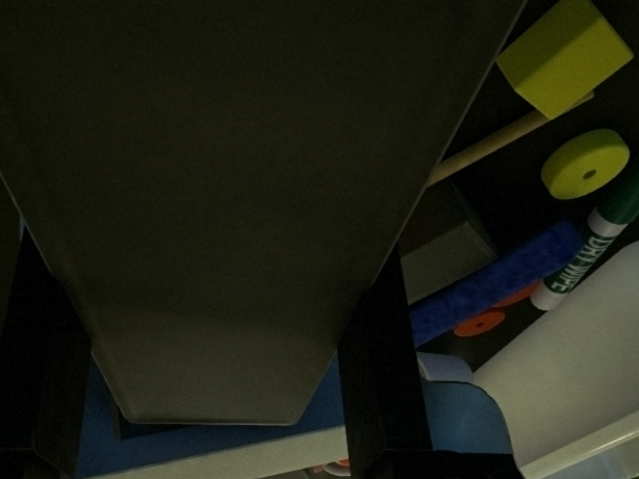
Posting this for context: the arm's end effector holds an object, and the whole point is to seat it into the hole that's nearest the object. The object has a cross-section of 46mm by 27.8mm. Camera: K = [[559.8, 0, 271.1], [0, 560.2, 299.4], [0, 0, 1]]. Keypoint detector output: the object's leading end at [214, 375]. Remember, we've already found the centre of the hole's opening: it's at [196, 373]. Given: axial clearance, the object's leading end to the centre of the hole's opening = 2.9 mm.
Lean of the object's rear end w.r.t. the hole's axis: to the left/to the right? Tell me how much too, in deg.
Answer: 0°
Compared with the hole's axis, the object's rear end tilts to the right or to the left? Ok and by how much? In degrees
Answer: 0°
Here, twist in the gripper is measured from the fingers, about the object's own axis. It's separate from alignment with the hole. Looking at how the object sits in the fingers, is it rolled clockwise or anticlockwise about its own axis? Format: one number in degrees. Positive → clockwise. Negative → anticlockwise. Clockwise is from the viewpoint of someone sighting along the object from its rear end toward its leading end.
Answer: 1
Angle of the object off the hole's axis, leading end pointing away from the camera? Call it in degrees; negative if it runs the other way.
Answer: 4
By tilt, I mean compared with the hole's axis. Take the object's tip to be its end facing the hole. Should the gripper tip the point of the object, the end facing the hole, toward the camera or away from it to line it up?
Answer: Toward the camera
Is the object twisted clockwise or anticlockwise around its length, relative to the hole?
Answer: Clockwise
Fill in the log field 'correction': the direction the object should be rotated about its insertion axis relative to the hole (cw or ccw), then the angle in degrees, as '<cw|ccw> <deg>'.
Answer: ccw 12
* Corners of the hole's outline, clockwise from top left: [104, 340], [267, 314], [291, 406], [113, 441]
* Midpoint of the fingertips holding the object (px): [216, 236]
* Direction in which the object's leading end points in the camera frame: [-0.10, 0.45, 0.89]
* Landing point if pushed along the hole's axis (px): [214, 379]
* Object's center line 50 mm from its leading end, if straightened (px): [216, 277]
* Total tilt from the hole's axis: 4°
